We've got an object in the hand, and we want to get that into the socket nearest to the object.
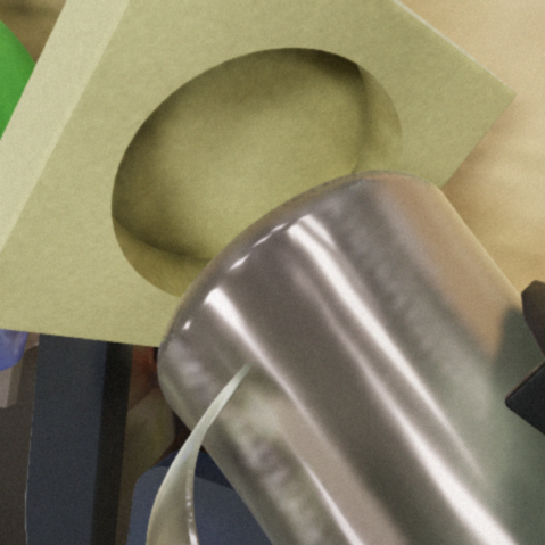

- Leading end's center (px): (298, 282)
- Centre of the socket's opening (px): (270, 193)
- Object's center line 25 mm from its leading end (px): (361, 363)
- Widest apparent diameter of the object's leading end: 303 px
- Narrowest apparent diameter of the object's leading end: 135 px
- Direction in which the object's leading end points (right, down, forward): [-0.59, -0.71, 0.39]
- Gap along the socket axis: 31.2 mm
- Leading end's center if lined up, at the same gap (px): (319, 270)
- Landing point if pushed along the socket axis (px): (251, 203)
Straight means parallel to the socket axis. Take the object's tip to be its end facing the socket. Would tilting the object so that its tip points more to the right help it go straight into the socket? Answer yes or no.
yes
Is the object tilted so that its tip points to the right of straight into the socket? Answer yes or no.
no
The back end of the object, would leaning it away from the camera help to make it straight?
No
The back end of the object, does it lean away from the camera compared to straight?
Yes
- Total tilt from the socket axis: 14.7°
